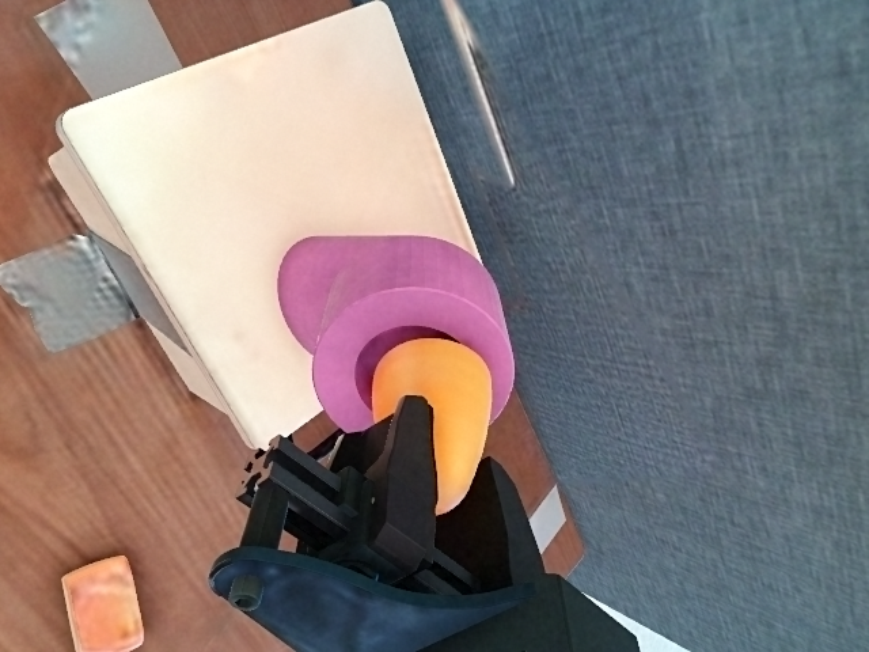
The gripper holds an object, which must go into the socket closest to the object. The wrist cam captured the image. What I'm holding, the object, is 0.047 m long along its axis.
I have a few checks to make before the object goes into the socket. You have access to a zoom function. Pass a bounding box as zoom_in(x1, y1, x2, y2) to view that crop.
zoom_in(300, 230, 600, 530)
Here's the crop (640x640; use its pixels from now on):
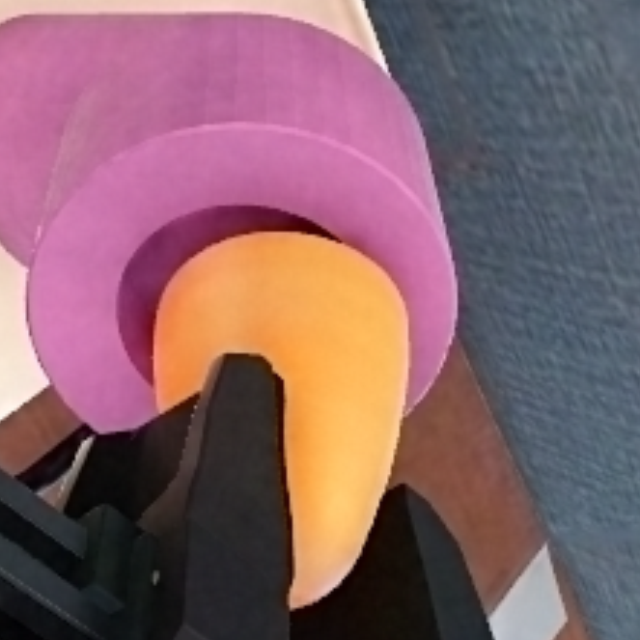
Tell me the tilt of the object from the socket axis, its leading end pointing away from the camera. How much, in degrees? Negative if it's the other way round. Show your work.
If it were straight, the object would be seen about 36° from end-on
It's seen about 41° from end-on
Its rear end leans 41 - 36 = 5° away from the camera, so its leading end points towards the camera
Final answer: -5
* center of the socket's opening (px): (242, 316)
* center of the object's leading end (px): (279, 330)
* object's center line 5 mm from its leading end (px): (279, 353)
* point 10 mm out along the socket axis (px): (241, 358)
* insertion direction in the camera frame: [-0.02, -0.51, 0.86]
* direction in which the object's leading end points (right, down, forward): [0.00, -0.58, 0.81]
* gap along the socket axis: 3.5 mm
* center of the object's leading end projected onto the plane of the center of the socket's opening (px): (279, 315)
